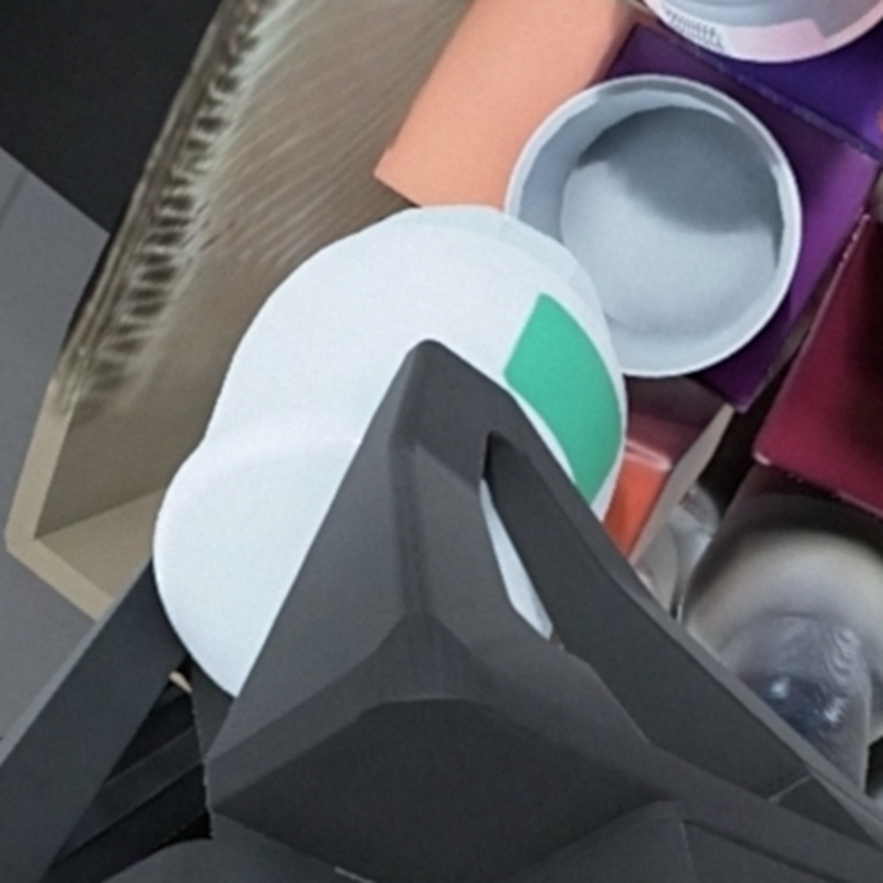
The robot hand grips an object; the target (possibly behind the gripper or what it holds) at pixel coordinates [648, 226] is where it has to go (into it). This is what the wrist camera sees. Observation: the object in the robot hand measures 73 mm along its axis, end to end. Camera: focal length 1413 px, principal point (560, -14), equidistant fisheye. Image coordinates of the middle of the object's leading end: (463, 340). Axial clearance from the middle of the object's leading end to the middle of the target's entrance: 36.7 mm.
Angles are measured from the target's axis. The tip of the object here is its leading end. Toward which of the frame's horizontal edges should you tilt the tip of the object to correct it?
Toward the bottom edge

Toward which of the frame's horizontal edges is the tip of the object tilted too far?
Toward the top edge

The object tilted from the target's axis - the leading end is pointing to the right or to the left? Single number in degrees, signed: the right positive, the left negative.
-7

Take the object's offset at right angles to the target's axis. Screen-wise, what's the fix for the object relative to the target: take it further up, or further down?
Take it further up on the screen.

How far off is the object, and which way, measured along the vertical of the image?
16.5 mm toward the bottom

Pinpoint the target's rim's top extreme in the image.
(647, 89)

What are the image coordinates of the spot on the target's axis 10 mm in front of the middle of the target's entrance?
(636, 229)

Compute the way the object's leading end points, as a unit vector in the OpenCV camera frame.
[0.13, -0.18, 0.97]

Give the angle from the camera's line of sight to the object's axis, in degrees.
27°

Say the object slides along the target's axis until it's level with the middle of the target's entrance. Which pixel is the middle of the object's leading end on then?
(531, 316)
